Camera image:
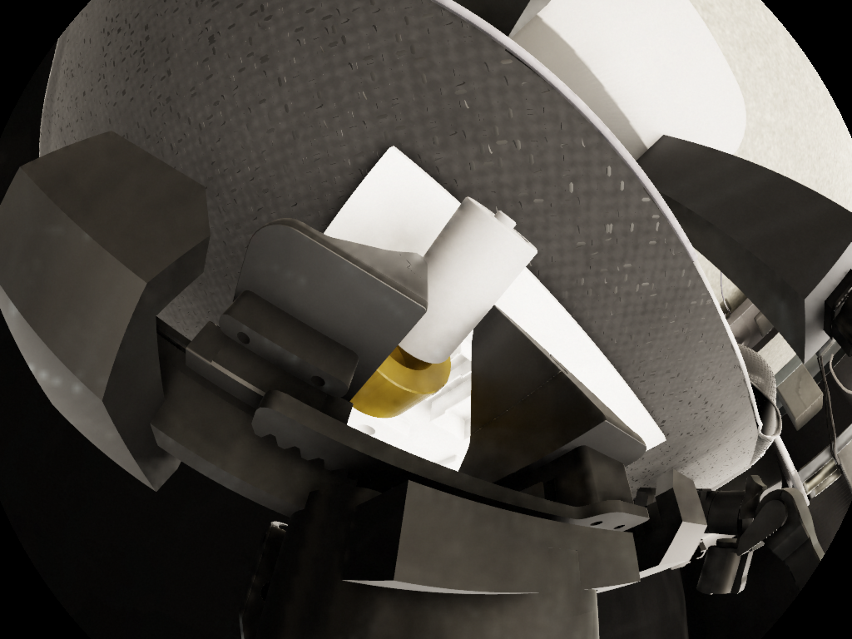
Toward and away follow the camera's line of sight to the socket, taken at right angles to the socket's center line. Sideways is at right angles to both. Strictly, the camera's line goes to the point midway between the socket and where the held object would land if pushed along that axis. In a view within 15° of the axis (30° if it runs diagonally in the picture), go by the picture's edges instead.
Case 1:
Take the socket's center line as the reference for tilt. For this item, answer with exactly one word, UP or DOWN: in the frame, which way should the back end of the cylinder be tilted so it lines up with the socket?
DOWN
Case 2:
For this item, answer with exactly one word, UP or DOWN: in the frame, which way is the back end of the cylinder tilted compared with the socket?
UP
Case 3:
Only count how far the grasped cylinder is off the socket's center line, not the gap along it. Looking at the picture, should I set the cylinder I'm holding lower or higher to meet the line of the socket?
higher
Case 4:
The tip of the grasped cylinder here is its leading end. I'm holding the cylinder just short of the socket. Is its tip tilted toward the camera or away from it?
Toward the camera.
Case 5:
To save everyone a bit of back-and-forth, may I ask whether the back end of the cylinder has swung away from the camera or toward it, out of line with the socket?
Away
